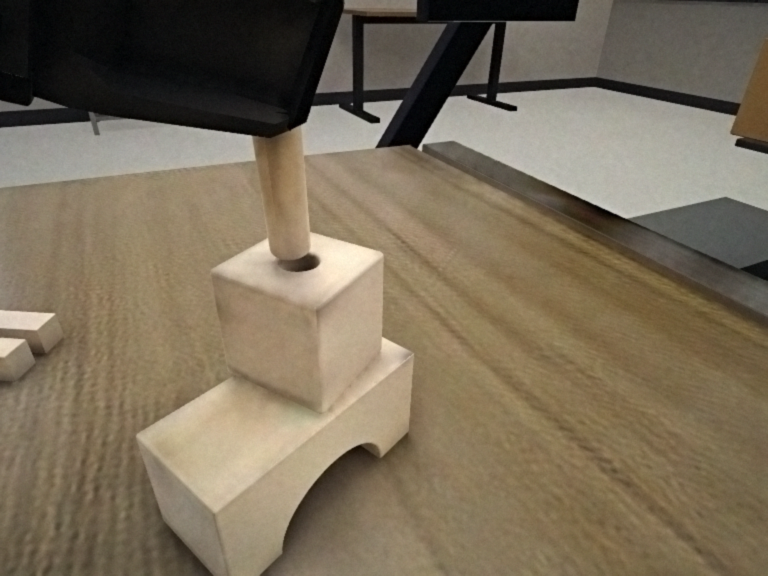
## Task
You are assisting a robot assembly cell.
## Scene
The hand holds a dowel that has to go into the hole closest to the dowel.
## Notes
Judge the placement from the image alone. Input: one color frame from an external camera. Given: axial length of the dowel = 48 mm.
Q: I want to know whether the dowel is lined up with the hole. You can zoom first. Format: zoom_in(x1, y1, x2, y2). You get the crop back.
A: zoom_in(190, 70, 430, 310)
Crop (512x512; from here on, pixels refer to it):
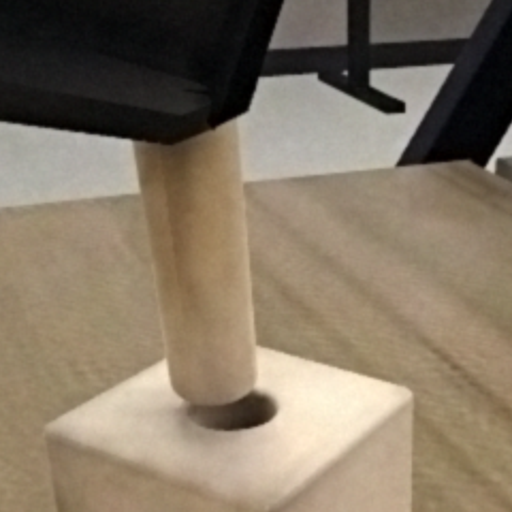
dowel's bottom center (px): [214, 379]
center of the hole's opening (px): [233, 407]
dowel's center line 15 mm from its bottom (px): [200, 261]
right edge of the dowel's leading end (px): [258, 376]
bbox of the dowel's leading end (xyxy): [170, 352, 258, 408]
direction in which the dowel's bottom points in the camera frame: [-0.04, 0.71, 0.70]
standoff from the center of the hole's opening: 3 mm
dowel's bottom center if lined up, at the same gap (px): [231, 380]
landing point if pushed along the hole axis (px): [216, 406]
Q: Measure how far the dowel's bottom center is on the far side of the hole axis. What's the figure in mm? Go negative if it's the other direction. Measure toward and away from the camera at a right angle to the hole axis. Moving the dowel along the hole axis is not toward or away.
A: 0
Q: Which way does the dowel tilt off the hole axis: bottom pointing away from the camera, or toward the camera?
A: away
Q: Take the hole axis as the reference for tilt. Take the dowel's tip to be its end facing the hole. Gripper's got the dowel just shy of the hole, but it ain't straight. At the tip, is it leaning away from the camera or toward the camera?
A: Away
